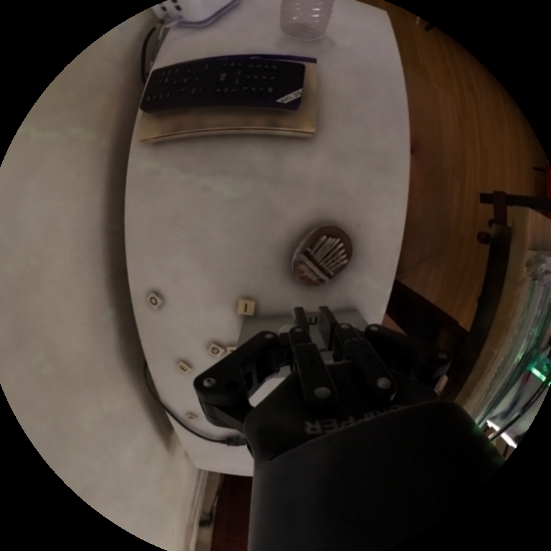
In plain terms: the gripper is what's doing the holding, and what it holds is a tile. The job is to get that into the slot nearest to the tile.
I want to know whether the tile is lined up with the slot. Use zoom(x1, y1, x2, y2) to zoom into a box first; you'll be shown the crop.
zoom(270, 300, 370, 400)
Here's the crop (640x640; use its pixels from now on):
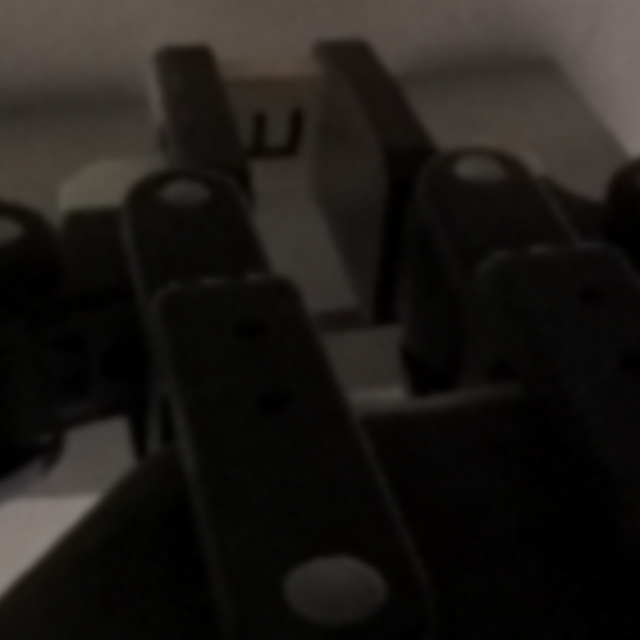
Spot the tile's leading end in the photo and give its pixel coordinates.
(250, 181)
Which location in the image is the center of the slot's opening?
(326, 322)
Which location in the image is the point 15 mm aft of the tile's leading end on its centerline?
(258, 94)
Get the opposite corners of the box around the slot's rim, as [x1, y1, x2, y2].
[256, 303, 397, 341]
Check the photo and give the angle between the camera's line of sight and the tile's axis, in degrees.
49 degrees
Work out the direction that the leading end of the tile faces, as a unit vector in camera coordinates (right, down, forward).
[0.02, 0.90, 0.44]
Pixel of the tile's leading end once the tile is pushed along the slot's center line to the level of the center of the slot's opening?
(248, 321)
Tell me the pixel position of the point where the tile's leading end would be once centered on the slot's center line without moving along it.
(333, 181)
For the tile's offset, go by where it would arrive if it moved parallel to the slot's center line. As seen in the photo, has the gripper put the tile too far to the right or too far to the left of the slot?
It has put it too far to the left.
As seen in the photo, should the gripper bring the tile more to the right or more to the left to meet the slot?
It should bring it more to the right.
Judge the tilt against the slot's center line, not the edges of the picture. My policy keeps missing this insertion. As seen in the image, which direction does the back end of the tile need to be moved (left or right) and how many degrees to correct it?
Left, 4 degrees
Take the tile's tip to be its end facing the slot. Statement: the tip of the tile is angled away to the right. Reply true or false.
false
